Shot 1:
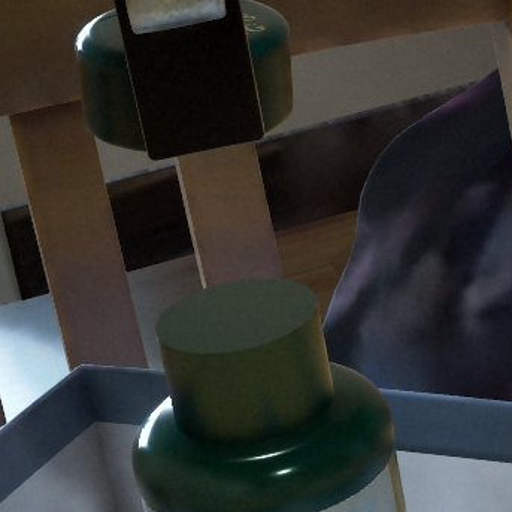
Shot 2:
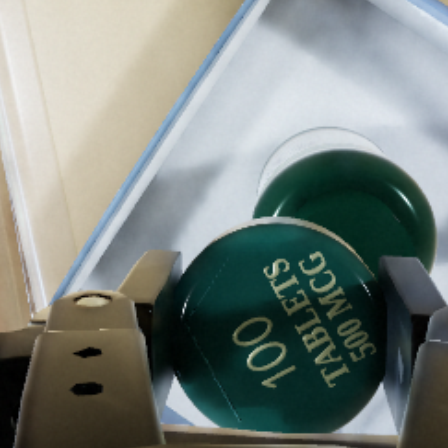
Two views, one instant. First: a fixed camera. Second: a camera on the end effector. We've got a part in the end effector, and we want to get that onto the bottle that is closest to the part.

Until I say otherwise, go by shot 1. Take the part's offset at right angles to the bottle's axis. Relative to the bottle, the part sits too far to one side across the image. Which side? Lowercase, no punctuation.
left

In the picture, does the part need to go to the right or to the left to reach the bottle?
It needs to go to the right.

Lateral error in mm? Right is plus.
-1.1 mm

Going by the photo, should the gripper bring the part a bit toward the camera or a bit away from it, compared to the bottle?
A bit toward the camera, 17.1 mm.

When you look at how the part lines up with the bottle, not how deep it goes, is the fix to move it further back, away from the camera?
No

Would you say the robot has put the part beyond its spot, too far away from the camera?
Yes

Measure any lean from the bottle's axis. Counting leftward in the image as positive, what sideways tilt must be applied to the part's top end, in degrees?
6°

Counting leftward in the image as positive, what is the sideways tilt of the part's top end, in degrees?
-6°

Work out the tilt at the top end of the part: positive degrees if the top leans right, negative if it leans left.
+6°
